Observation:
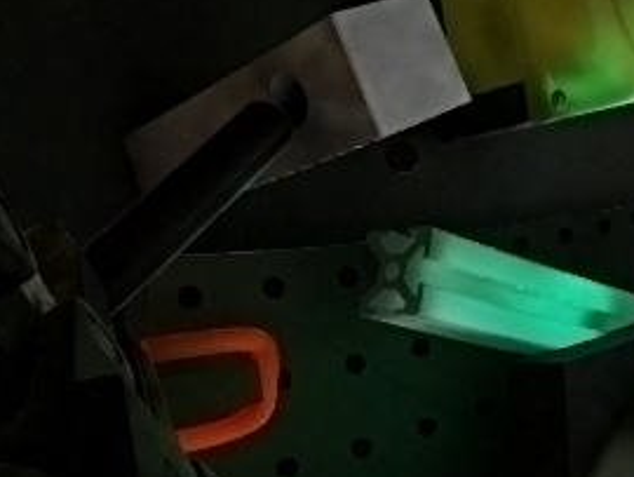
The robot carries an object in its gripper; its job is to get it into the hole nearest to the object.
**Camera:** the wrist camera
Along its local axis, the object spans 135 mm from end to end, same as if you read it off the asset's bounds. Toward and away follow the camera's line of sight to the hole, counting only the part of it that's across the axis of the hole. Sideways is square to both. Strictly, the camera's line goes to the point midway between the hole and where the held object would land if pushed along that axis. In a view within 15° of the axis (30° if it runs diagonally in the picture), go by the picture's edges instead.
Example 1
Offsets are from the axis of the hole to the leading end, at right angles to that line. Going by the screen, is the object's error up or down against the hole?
The error is down on the screen.

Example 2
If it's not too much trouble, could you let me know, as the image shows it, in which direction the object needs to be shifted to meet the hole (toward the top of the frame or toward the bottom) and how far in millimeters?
Toward the top of the frame, 2.5 mm

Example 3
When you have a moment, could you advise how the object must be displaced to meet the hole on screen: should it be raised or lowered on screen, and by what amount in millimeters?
Raised, 2.5 mm

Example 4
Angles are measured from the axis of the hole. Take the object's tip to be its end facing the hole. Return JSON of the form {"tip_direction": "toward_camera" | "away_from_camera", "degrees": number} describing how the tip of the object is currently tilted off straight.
{"tip_direction": "away_from_camera", "degrees": 4}

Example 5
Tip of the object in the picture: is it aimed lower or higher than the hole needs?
higher

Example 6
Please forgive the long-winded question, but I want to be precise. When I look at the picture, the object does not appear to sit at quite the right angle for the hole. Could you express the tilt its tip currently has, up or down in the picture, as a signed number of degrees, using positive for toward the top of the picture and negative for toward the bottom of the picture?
+21°

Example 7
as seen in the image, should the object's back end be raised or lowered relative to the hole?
it should be raised.
